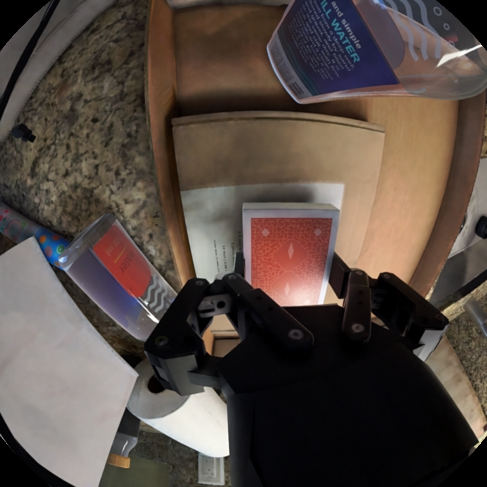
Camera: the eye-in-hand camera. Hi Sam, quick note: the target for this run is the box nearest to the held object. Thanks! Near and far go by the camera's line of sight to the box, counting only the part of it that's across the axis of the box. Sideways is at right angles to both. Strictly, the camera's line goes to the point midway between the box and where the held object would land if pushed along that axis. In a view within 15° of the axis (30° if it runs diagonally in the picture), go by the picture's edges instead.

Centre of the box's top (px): (284, 254)
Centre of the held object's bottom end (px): (285, 259)
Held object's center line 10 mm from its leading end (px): (287, 265)
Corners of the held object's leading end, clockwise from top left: (243, 202), (331, 203), (315, 301), (244, 304)
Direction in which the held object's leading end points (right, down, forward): [0.02, -0.41, 0.91]
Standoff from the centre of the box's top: 15 mm
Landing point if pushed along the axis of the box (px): (281, 248)
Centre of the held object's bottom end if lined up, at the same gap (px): (288, 265)

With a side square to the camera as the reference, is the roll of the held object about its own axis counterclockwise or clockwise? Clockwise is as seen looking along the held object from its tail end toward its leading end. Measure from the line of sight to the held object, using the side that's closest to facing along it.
Clockwise

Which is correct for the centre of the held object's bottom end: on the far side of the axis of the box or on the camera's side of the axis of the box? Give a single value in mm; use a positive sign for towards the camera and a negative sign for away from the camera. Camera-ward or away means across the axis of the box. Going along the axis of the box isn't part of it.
8

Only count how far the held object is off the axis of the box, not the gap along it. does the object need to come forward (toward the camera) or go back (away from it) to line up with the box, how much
back, 8 mm

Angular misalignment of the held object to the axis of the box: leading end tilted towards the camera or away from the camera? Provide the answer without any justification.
Away

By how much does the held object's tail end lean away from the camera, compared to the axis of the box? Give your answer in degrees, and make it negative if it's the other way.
-10
